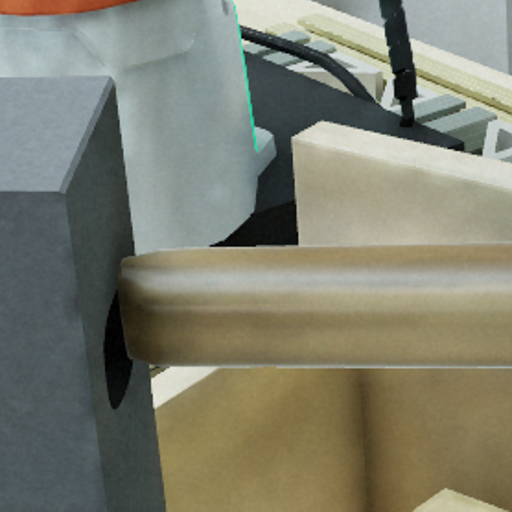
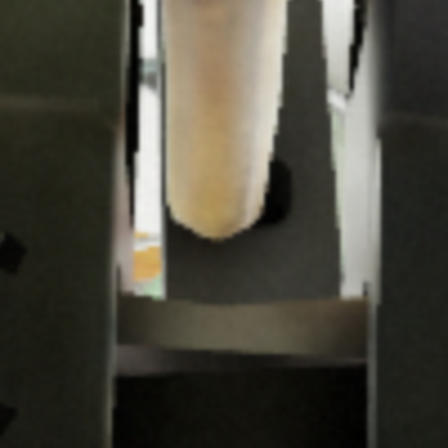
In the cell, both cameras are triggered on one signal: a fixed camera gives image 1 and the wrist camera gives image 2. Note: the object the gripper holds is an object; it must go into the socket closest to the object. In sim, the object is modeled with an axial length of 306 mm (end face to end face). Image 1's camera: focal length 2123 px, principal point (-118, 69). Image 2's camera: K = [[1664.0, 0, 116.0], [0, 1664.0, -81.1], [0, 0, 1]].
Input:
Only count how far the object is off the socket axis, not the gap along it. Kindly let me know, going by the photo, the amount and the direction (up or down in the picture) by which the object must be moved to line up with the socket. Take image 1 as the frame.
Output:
Down, 5 mm
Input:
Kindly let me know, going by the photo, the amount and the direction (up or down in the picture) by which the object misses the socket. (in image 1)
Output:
Up, 5 mm
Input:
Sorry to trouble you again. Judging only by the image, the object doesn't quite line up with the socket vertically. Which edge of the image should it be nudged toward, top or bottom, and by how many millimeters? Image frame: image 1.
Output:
Bottom, 5 mm
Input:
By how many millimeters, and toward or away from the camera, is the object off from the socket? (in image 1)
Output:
3 mm away from the camera.
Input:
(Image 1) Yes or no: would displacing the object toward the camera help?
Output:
Yes
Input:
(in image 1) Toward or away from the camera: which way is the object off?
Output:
Away from the camera
